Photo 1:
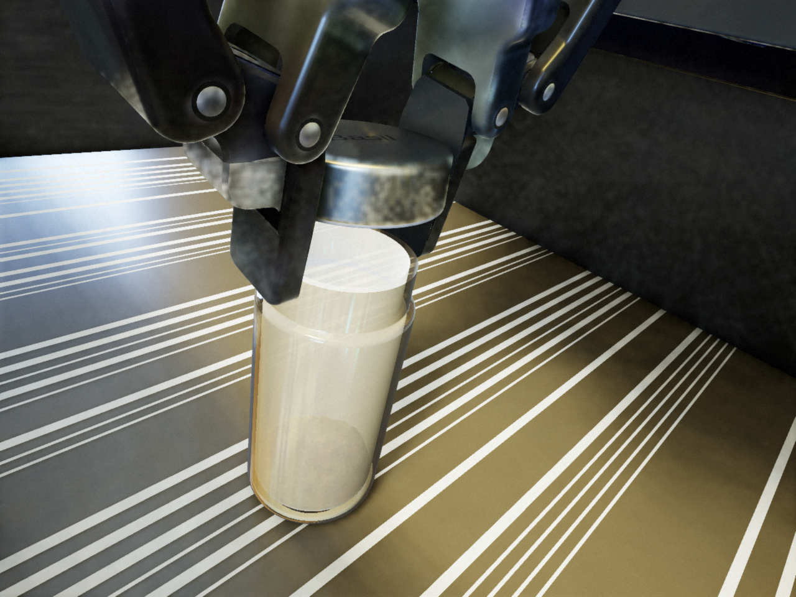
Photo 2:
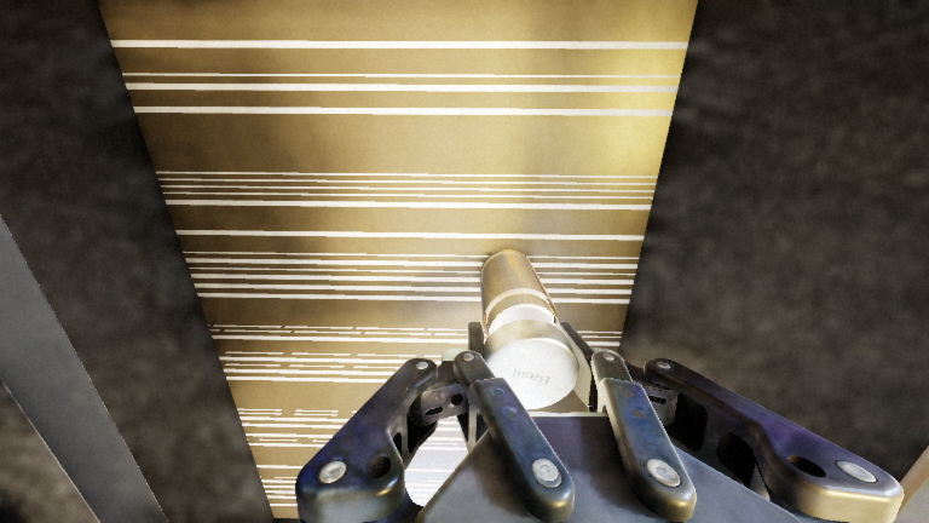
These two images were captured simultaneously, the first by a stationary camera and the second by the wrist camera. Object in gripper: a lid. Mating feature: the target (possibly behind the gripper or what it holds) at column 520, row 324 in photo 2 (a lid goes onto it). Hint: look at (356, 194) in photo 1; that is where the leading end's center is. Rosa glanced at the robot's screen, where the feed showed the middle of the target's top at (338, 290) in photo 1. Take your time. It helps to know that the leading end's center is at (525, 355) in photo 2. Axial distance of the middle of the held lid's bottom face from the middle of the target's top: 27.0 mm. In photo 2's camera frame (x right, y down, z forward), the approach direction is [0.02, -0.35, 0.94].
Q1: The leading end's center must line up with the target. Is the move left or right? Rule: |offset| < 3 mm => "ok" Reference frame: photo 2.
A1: ok

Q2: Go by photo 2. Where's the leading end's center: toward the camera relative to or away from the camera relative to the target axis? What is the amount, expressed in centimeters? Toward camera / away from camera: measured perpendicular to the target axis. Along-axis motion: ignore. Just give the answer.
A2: Away, 0.02 cm

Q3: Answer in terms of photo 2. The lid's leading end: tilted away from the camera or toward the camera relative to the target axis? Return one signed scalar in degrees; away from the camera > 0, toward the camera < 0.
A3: -5

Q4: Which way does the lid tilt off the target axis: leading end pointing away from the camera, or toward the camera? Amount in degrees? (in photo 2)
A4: Toward, 5°

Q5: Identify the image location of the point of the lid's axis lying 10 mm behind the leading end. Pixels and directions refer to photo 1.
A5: (359, 154)

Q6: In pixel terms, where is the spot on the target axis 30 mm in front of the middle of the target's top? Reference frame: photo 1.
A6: (353, 185)

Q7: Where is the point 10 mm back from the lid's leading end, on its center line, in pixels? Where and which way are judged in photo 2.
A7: (529, 370)

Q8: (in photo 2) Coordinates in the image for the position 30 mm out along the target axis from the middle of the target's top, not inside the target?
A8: (531, 357)

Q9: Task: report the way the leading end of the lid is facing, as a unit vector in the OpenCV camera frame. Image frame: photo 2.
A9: [0.00, -0.42, 0.91]

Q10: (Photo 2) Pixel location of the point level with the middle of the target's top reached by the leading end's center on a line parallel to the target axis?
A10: (517, 325)

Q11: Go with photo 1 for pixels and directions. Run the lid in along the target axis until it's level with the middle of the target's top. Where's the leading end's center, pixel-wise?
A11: (342, 286)

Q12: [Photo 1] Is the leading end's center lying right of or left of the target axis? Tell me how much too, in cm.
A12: Right, 0.10 cm

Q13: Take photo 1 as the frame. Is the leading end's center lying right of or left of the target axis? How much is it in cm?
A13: Right, 0.10 cm
